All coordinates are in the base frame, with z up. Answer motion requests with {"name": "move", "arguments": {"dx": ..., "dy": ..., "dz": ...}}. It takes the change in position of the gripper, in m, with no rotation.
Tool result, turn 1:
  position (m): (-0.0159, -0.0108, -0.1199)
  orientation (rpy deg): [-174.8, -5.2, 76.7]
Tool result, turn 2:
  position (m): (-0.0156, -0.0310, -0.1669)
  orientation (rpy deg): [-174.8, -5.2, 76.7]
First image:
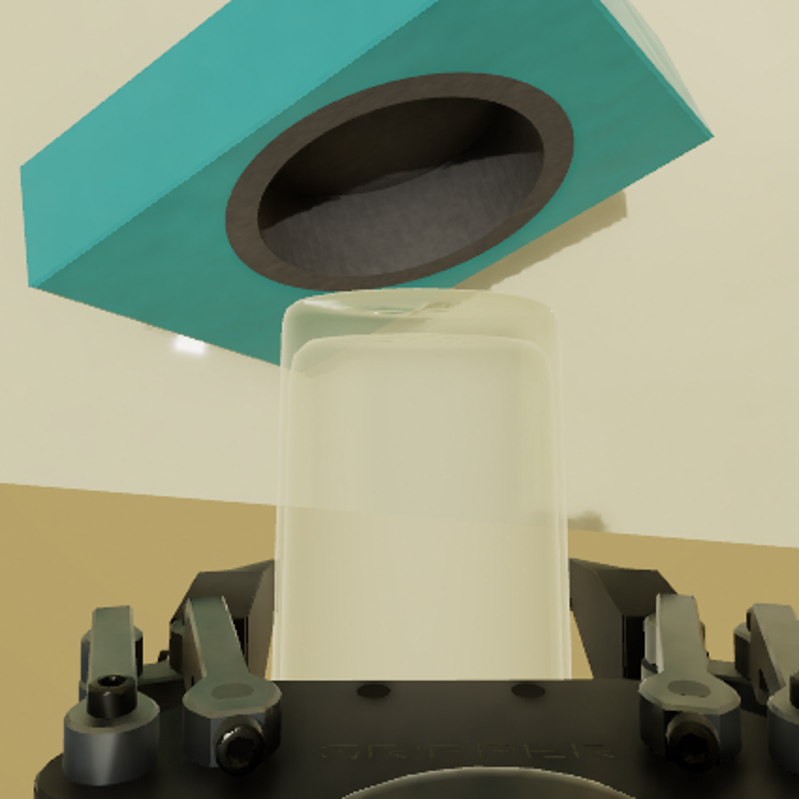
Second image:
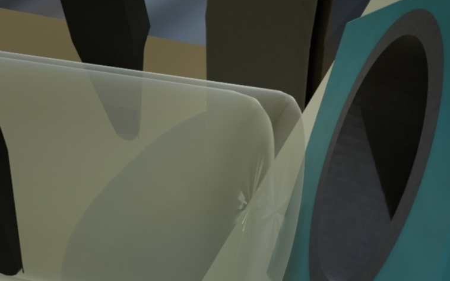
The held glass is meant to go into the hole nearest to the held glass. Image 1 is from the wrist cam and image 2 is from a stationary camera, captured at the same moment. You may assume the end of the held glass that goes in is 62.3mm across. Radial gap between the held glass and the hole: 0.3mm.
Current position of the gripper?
(-0.0156, -0.0310, -0.1669)
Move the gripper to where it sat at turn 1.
{"name": "move", "arguments": {"dx": -0.0003, "dy": 0.0202, "dz": 0.0470}}
